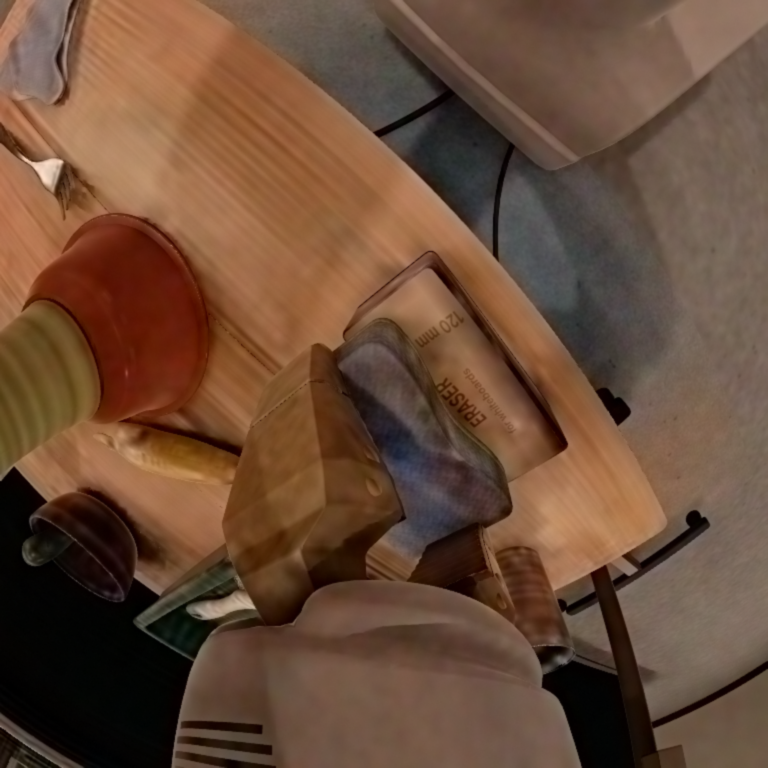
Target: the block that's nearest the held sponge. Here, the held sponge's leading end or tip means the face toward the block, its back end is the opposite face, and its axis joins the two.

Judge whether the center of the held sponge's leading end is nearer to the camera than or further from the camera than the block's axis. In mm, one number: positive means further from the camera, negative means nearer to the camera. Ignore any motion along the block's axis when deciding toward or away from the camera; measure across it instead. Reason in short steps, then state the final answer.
Leading end at (396, 438), block at (467, 397)
Gap along the axis ≈ 1.7 mm
Pushed straight on, it lands at (396, 436)
Its miss has a component of 38.6 px further from the camera
Scale that way ≈ 1.66 px/mm
Offset = 38.6 / 1.66 = 23.3 mm
Answer: +23.3
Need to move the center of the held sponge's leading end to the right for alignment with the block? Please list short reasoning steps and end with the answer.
Leading end at (396, 438), block at (467, 397)
Gap along the axis ≈ 1.7 mm
Pushed straight on, it lands at (396, 436)
Its miss has a component of 70.8 px to the left
Scale that way ≈ 1.96 px/mm
Offset = 70.8 / 1.96 = 36.1 mm
Answer: Yes
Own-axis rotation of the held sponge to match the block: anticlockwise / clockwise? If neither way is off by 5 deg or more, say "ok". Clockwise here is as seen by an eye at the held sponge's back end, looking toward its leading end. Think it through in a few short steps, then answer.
Across its leading end, its midline runs from (342, 468) to (458, 402)
Matched to the block, that would run from (345, 470) to (455, 399)
So it's rolled about 3° clockwise
Answer: ok
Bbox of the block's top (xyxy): [337, 258, 570, 496]
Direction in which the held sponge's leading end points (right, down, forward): [0.09, -0.45, 0.89]
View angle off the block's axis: 30 deg
